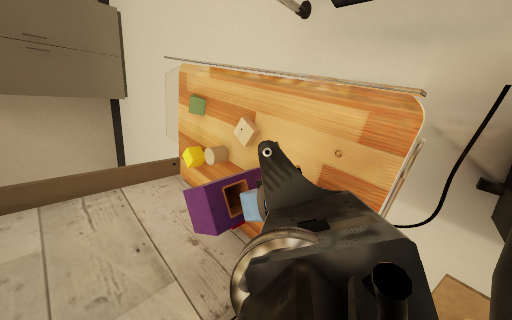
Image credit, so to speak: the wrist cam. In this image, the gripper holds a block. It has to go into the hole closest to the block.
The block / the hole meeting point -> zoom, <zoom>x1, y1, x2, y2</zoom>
<zoom>200, 180, 300, 280</zoom>
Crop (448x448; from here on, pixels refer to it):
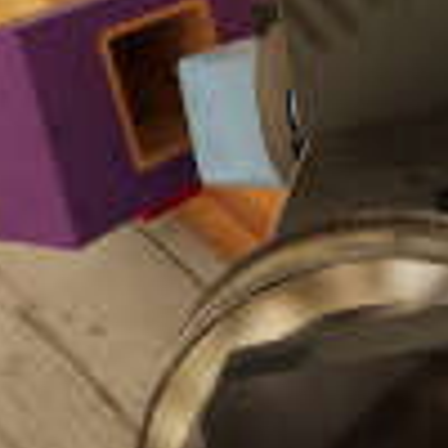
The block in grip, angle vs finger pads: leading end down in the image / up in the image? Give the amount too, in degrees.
Hard to tell from this view: somewhere between 9 degrees up and 23 degrees down. A closer look or another angle would help.
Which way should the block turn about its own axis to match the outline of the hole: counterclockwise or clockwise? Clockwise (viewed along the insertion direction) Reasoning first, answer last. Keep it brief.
Across its leading end, its midline runs from (215, 47) to (240, 168)
Matched to the hole, that would run from (211, 48) to (244, 166)
So it's rolled about 6° clockwise
So: Counterclockwise
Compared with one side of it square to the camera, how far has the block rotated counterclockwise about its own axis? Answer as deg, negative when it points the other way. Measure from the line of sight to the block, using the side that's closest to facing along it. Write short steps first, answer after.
Across its leading end, its midline runs from (215, 47) to (240, 168)
Square to the camera, that would run from (224, 46) to (231, 170)
So it's rolled about 12° counterclockwise
So: 12
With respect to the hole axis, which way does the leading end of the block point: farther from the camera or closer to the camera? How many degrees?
Closer, 3 degrees
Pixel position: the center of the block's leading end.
(228, 107)
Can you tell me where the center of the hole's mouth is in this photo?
(172, 79)
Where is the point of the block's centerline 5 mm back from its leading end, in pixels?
(243, 106)
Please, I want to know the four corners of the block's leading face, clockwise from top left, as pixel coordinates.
(171, 60), (255, 35), (279, 150), (197, 188)
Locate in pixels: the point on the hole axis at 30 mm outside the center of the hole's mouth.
(257, 70)
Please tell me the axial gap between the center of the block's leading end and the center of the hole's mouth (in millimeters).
17.7 mm
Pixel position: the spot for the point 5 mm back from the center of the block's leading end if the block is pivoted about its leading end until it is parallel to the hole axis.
(242, 106)
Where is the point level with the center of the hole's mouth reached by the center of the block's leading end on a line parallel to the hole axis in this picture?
(179, 110)
